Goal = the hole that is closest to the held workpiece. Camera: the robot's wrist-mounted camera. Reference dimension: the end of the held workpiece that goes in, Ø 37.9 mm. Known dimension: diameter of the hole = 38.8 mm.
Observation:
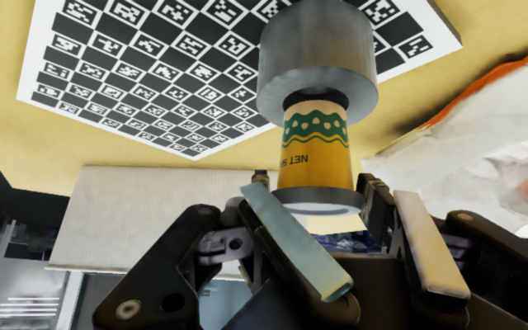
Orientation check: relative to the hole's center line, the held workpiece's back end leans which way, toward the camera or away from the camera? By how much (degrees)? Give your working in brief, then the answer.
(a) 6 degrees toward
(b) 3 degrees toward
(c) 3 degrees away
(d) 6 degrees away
If it were straight, the held workpiece would be seen about 60° from end-on
It's seen about 63° from end-on
Its back end leans 63 - 60 = 3° away from the camera, so its leading end points toward the camera
So: c
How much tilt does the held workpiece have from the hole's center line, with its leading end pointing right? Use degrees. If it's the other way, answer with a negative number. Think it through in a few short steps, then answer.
Leading end at (314, 114)
50 mm back along its center line: (314, 198)
If it were straight, that would be at (315, 197)
The difference has a component of 0.6 px left
At about 1.9 px/mm, that's 0.6 / 1.9 = 0.3 mm
Its back end leans asin(0.3 / 50) = 0° that way
So: 0
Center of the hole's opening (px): (315, 106)
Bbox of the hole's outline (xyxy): [282, 86, 349, 121]
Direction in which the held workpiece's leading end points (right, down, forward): [0.05, -0.96, 0.29]
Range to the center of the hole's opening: 18.3 cm
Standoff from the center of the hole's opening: 6.0 mm
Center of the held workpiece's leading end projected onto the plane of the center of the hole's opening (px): (314, 105)
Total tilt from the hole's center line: 4 degrees
